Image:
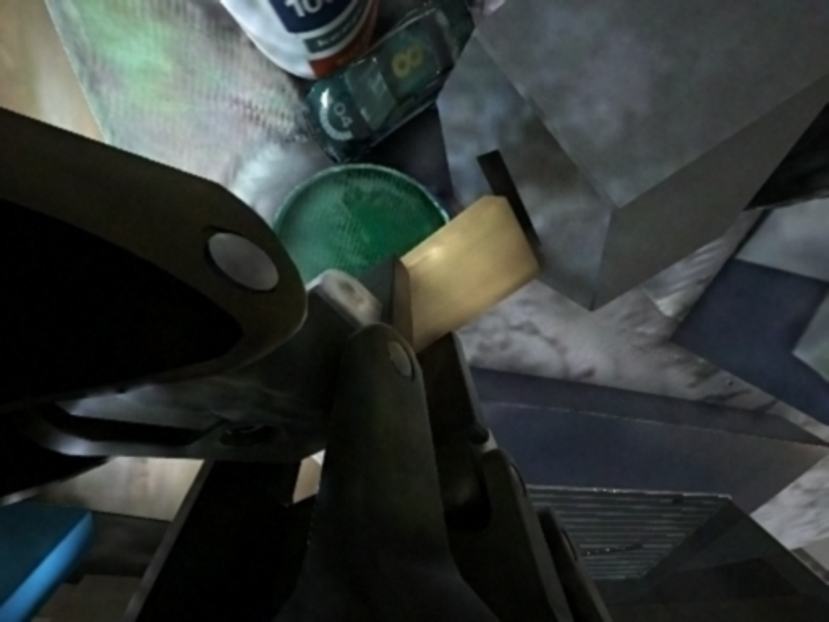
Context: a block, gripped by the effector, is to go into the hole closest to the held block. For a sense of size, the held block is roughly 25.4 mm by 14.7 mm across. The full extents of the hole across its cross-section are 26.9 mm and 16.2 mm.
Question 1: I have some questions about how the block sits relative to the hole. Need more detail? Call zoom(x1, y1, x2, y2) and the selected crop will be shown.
zoom(360, 100, 620, 360)
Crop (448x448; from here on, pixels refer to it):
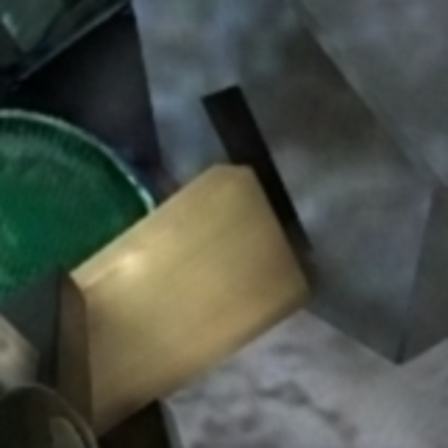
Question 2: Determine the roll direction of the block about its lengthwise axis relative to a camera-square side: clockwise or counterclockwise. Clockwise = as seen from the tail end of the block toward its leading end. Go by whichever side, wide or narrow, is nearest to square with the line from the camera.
clockwise
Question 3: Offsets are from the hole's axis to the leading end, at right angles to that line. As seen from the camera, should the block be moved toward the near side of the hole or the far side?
near
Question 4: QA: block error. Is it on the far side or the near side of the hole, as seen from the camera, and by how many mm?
Far side, 4.7 mm
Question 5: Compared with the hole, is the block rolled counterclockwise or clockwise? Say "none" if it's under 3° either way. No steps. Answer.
none
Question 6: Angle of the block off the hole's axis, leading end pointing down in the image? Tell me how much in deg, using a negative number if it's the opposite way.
-0.9
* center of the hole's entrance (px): (255,173)
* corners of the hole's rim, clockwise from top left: (199,98), (238,83), (315,254), (268,236)
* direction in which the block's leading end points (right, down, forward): [0.81, -0.56, -0.17]
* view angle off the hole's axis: 71.7°
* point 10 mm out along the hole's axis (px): (201,212)
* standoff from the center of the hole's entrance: 1.7 mm
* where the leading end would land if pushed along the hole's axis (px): (275,223)
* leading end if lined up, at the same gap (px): (246,180)
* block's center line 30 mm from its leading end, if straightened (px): (121,329)
